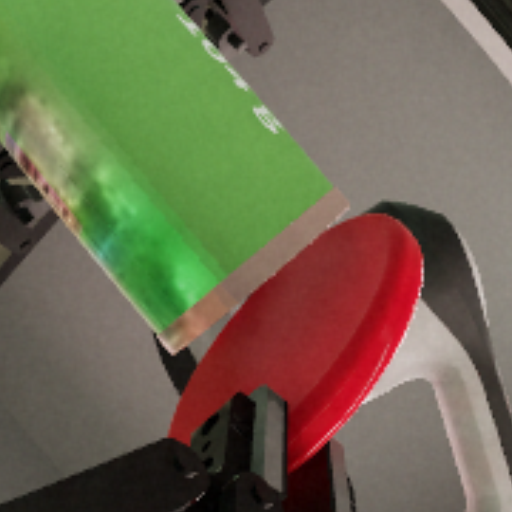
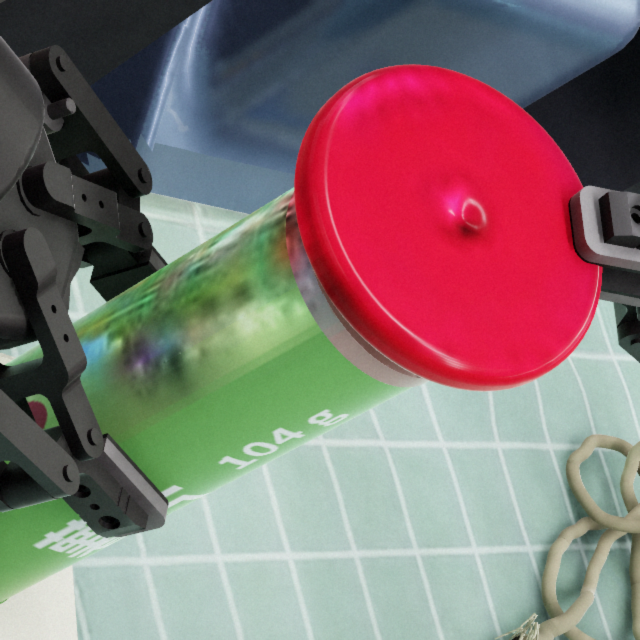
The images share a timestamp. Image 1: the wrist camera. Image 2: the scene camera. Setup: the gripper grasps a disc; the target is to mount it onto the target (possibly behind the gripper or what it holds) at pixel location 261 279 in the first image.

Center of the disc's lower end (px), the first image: (270, 338)
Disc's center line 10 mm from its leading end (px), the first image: (295, 359)
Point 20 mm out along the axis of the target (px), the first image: (305, 331)
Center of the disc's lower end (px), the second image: (441, 233)
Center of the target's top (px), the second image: (388, 267)
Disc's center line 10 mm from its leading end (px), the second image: (460, 218)
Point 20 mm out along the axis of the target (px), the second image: (440, 237)
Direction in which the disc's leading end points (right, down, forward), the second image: [-0.49, 0.39, 0.78]
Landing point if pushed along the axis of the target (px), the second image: (404, 254)
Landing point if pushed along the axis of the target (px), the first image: (237, 300)

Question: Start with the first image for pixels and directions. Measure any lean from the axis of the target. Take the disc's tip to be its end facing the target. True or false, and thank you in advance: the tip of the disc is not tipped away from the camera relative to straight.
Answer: True

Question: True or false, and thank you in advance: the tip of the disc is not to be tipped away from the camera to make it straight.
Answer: False

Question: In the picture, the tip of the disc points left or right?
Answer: left

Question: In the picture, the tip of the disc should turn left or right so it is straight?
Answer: right

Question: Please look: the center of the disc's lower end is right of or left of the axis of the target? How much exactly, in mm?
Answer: Left, 9 mm

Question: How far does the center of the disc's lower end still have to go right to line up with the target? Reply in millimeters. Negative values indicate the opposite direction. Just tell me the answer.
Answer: +9

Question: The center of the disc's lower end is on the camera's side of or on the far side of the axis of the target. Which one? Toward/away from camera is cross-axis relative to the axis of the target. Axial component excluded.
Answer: Camera's side

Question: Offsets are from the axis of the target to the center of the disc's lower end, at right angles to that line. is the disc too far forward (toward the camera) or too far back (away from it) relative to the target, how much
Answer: too far forward, 5 mm

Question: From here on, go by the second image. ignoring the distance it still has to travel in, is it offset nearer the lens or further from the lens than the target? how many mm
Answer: further from the lens, 10 mm
